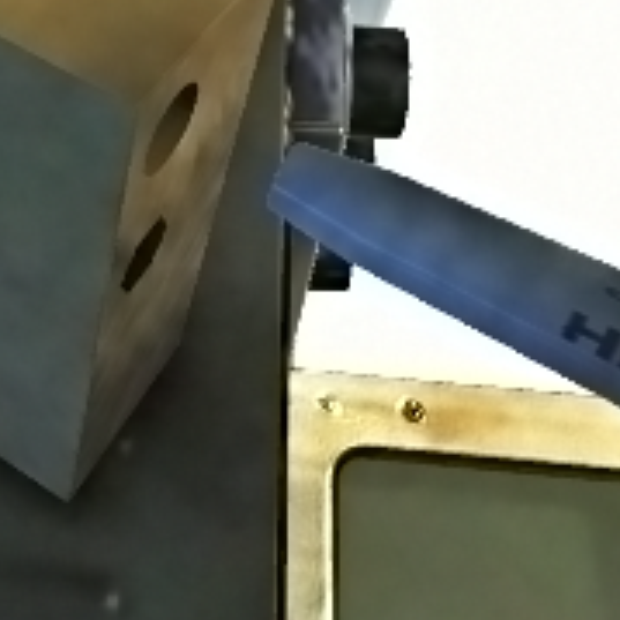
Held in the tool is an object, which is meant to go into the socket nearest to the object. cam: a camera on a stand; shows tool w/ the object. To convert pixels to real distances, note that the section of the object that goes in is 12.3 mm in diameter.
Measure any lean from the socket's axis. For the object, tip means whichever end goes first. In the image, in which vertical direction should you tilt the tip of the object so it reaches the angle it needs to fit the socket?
Up
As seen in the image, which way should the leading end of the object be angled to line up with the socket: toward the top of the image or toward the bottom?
top
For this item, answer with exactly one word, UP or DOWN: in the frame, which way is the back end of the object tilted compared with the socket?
UP
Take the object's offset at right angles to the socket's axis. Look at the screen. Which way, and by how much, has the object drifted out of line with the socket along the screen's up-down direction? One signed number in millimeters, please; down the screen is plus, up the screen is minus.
-2 mm
